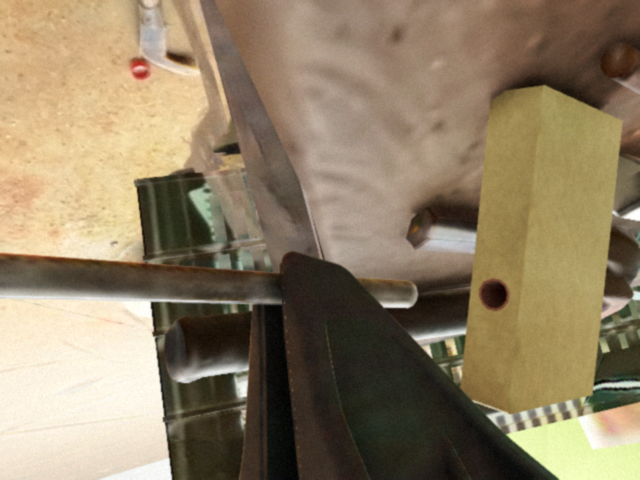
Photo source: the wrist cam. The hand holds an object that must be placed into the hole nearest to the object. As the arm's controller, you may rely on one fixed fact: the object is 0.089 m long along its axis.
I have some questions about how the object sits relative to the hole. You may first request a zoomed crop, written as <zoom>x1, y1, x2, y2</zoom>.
<zoom>350, 200, 540, 390</zoom>
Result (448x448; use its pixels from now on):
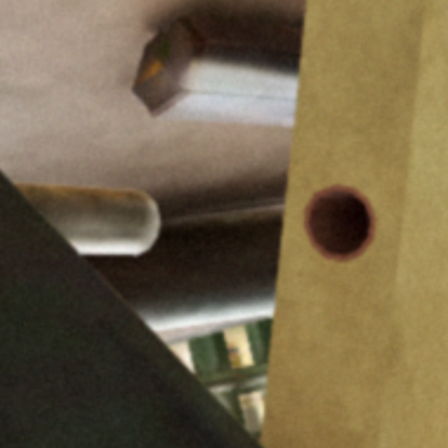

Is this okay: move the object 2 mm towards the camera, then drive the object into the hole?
Yes. It's already straight, so go ahead.

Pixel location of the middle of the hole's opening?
[339, 222]

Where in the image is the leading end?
[134, 222]

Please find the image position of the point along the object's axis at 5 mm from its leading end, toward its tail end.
[92, 220]

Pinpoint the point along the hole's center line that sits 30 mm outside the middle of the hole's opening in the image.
[128, 220]

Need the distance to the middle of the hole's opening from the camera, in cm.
13.6 cm

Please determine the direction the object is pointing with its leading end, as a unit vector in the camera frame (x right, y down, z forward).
[0.78, 0.09, 0.62]

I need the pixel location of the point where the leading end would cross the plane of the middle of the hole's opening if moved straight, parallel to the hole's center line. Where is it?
[322, 223]

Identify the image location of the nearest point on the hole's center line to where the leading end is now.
[150, 220]
